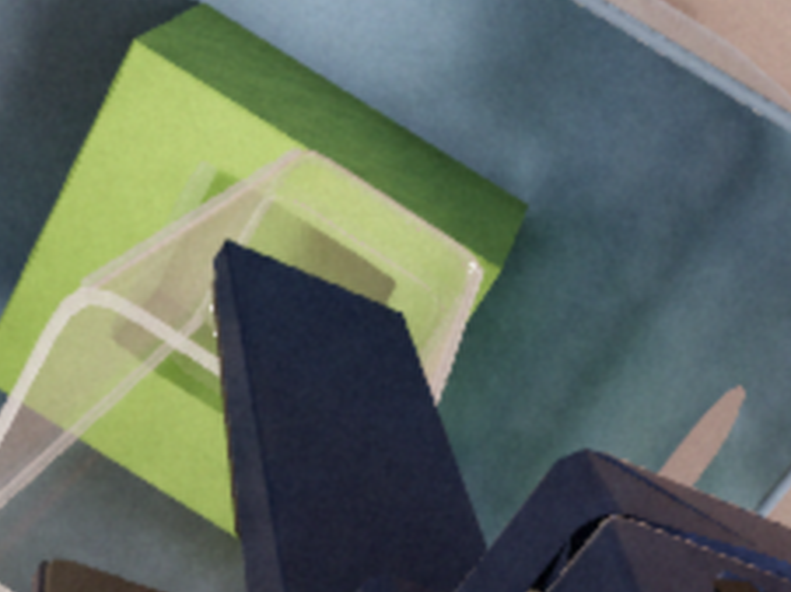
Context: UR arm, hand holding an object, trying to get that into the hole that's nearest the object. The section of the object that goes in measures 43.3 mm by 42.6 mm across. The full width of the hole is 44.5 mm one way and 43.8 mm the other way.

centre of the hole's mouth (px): (247,311)
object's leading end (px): (338,290)
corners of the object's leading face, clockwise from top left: (298,135), (494,263), (377,435), (194,315)
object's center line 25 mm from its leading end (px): (301,338)
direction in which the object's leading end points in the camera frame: [0.26, -0.38, 0.89]
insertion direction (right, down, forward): [0.25, -0.39, 0.89]
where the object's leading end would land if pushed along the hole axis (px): (348,276)
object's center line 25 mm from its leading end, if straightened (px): (303,341)
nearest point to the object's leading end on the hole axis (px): (235,325)

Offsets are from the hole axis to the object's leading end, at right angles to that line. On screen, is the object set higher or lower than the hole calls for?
higher

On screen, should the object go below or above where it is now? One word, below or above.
below

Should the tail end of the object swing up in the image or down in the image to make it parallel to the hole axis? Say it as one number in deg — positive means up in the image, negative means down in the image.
-0.9

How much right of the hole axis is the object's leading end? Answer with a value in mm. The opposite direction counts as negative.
20

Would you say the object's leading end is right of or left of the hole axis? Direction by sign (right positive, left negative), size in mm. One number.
20
